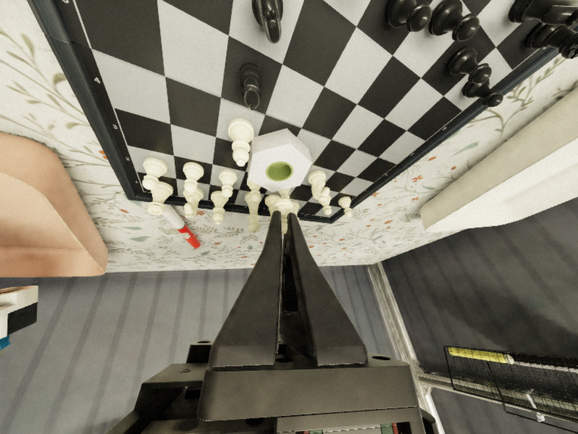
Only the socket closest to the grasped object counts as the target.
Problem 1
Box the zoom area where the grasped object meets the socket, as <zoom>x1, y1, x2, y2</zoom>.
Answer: <zoom>210, 140, 340, 270</zoom>
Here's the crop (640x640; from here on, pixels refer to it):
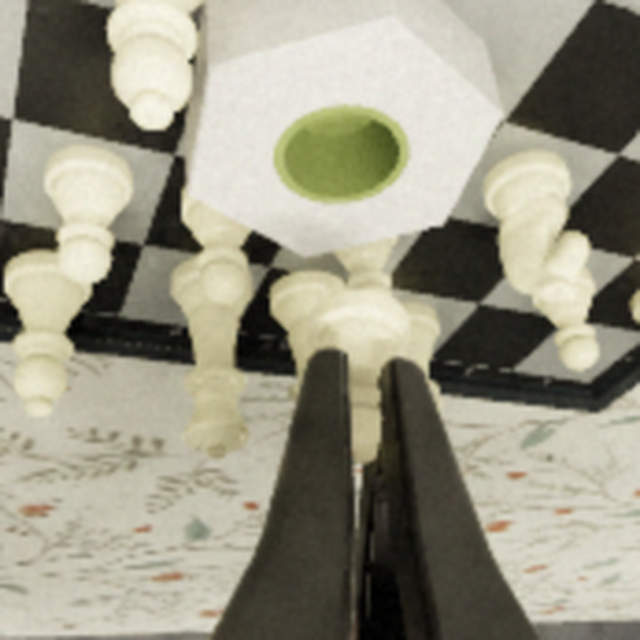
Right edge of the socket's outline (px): (399, 150)
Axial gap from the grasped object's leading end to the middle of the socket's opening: 29.0 mm
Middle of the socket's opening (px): (342, 157)
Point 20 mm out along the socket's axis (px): (355, 256)
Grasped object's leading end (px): (359, 322)
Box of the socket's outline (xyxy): [283, 113, 399, 197]
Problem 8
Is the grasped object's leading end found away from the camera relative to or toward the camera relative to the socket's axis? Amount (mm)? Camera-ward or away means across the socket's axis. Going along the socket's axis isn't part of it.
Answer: Away, 4.1 mm
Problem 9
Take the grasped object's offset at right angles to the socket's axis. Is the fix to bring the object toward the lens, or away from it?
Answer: Toward the lens, 4.1 mm.
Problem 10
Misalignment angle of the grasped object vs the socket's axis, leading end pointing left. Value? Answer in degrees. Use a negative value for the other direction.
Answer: -6.0
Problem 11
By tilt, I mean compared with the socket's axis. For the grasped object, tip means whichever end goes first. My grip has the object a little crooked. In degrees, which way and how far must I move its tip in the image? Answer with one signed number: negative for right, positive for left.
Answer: 6.0°
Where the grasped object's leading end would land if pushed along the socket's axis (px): (340, 176)
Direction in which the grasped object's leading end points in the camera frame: [-0.01, -0.80, 0.60]
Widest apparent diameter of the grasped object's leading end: 101 px
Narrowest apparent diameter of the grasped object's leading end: 66 px
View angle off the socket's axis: 46.3°
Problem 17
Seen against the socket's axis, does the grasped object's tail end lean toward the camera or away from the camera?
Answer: Toward
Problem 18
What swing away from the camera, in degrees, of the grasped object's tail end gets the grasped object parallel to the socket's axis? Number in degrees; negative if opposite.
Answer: 8.1
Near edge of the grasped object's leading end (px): (355, 287)
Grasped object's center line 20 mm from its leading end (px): (358, 434)
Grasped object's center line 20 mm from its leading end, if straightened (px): (374, 443)
